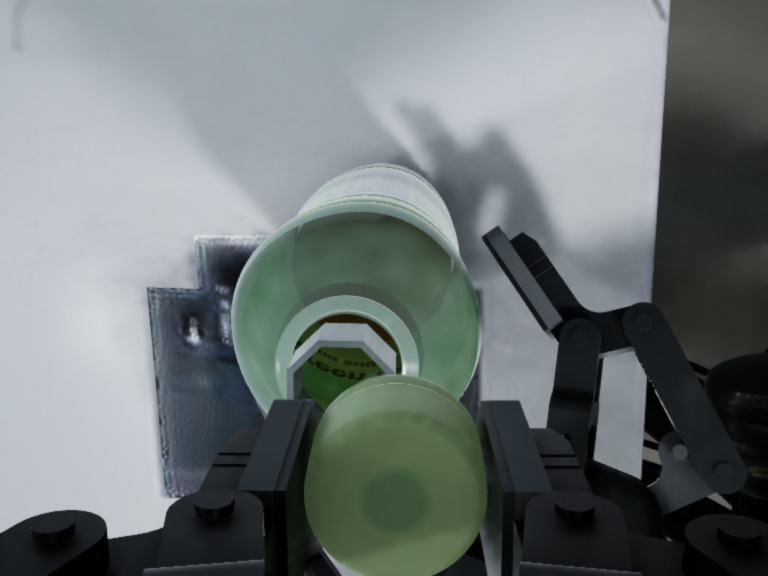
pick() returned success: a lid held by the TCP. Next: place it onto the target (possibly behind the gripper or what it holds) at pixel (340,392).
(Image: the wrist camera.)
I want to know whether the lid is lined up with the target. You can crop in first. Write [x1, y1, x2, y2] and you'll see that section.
[180, 156, 600, 576]
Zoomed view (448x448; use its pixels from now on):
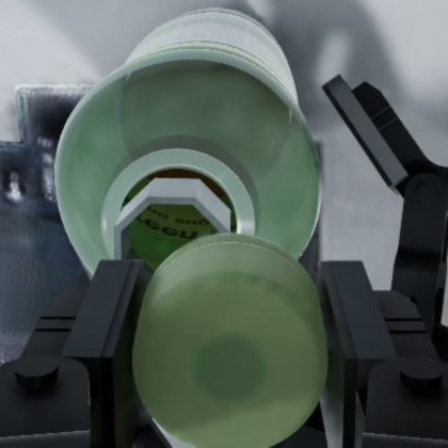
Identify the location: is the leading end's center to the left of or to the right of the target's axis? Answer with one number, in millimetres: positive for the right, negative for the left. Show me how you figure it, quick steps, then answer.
Leading end at (231, 319), target at (171, 252)
Gap along the axis ≈ 31.2 mm
Pushed straight on, it lands at (234, 257)
Its miss has a component of 63.0 px to the right
Scale that way ≈ 5.18 px/mm
Offset = 63.0 / 5.18 = 12.2 mm
Answer: 12.2
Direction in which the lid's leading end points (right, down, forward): [0.03, -0.22, 0.98]
